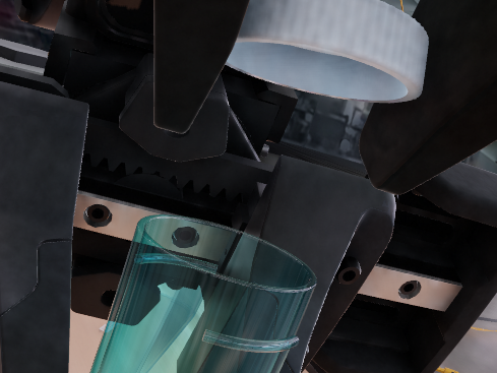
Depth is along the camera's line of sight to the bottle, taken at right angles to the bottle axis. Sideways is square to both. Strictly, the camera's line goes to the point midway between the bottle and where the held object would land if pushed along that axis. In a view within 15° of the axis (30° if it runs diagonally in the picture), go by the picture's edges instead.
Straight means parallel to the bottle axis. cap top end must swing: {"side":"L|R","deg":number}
{"side":"R","deg":4}
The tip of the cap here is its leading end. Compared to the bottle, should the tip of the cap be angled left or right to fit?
Left.
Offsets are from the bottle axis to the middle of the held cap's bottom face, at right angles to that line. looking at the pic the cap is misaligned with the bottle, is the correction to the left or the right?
to the left
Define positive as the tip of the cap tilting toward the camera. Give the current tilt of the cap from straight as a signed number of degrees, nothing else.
9
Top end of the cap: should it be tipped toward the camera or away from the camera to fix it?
toward
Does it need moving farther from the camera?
No.
